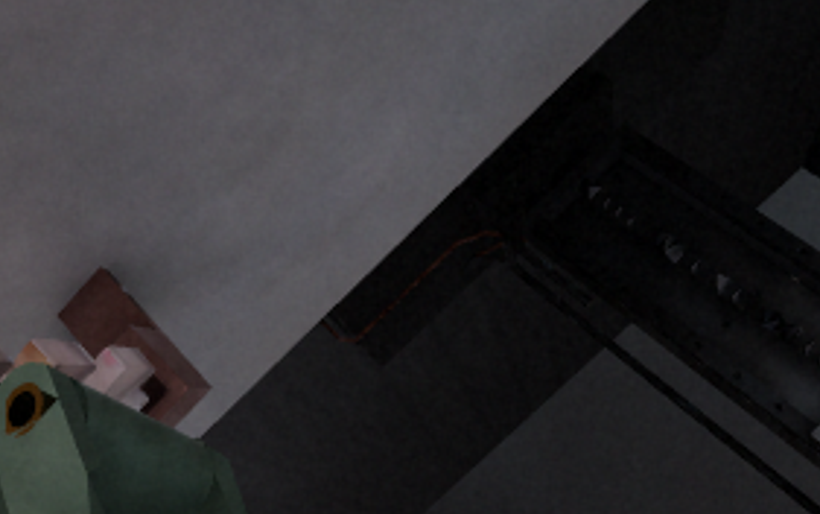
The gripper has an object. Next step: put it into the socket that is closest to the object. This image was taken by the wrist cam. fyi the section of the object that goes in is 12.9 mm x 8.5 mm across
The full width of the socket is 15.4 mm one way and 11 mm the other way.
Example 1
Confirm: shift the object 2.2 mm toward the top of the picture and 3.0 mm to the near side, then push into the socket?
Yes. It's already straight, so go ahead.
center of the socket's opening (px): (143, 395)
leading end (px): (129, 402)
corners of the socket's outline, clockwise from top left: (147, 367), (169, 390), (139, 422), (117, 399)
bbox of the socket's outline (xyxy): [117, 367, 169, 422]
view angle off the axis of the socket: 20°
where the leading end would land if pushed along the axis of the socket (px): (135, 402)
